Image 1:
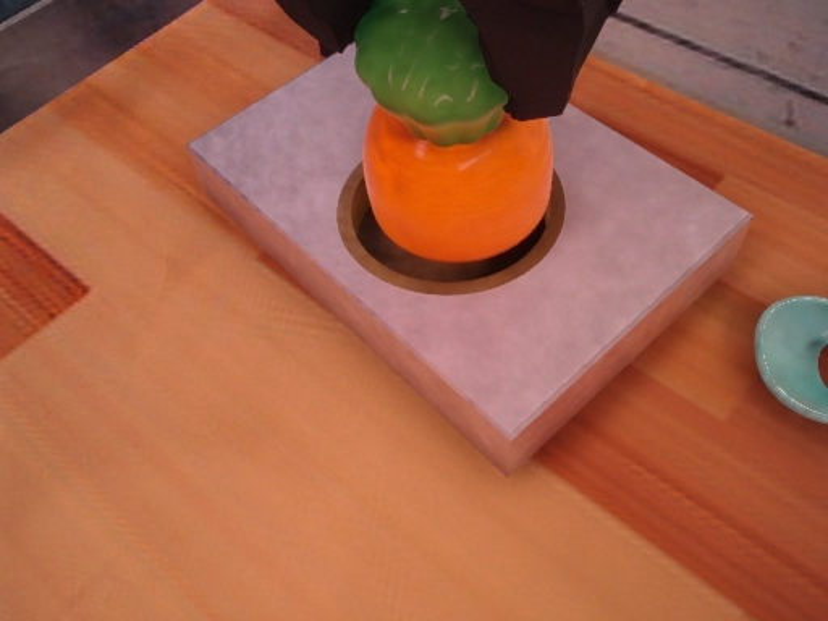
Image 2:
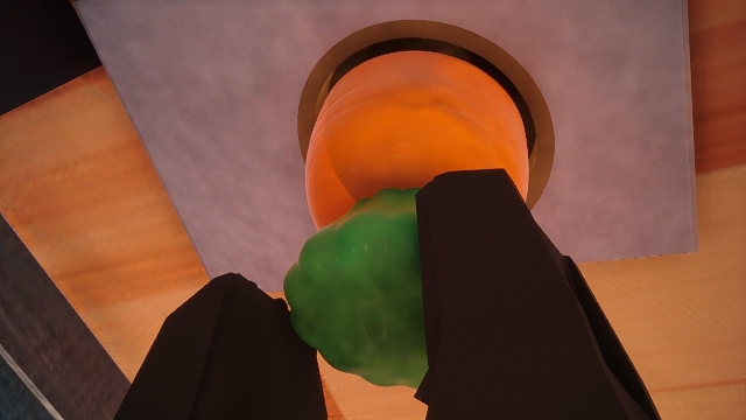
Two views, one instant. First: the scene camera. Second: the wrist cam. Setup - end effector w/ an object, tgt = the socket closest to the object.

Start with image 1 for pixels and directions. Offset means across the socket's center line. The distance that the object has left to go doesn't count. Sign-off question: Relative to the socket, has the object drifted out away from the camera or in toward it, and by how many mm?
Out away from the camera, 0.7 mm

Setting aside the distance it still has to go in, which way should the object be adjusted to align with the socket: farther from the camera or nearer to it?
Nearer

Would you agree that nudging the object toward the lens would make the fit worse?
No

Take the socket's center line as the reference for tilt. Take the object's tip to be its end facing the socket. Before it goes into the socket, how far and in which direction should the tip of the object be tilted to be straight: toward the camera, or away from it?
6.0° toward the camera

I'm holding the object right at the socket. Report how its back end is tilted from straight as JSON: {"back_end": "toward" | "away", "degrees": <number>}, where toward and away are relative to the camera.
{"back_end": "toward", "degrees": 6.0}

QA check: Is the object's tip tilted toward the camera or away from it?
The tip is tilted 6.0° away from the camera.

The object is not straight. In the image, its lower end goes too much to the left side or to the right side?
right

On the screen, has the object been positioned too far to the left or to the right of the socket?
It has been positioned too far to the right.

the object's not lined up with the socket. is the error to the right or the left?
to the right

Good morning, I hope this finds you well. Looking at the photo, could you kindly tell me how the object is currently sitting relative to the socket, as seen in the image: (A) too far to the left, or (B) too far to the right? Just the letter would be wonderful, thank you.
B
